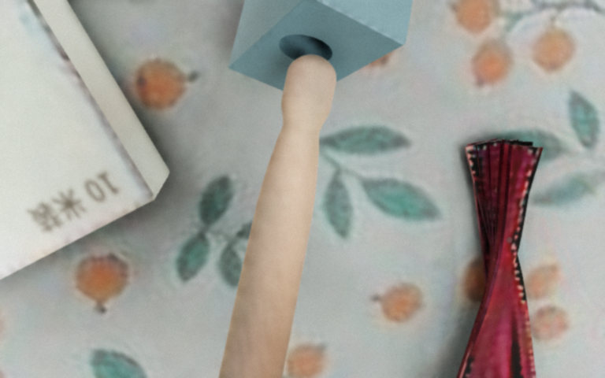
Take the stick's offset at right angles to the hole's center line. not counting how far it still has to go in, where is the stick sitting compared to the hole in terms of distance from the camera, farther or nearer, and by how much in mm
nearer, 2.4 mm

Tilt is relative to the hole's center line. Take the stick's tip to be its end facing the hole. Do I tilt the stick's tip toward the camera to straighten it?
No.

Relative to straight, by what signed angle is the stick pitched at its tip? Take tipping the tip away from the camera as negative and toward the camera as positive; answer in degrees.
+3°

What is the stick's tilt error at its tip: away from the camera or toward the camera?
The tip is off by 3° toward the camera.

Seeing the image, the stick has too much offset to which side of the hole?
The right

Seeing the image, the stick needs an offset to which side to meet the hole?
The left
